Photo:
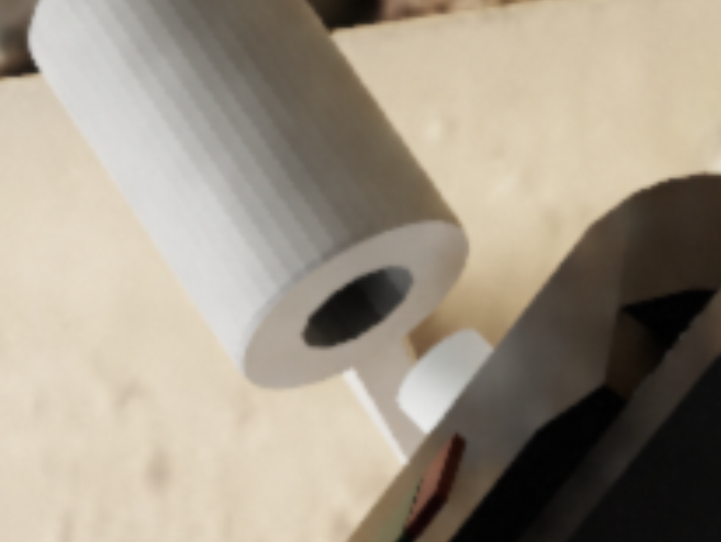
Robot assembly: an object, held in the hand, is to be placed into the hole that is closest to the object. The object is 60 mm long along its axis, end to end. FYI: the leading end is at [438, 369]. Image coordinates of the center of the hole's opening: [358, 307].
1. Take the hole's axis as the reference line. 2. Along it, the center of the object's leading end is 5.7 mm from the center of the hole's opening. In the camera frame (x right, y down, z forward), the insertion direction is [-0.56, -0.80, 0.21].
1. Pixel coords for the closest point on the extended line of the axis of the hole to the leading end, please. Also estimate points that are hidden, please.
[399, 368]

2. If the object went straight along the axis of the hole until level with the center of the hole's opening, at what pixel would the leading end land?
[397, 309]

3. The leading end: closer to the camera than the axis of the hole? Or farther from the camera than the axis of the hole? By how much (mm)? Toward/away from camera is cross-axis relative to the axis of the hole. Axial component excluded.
farther, 4.4 mm

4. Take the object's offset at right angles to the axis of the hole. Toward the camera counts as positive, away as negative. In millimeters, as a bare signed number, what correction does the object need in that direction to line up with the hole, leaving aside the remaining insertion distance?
4.4

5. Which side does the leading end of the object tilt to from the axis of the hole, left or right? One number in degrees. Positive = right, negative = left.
-10

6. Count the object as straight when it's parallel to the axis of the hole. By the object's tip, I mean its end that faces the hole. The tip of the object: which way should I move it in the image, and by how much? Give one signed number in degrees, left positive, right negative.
-10°
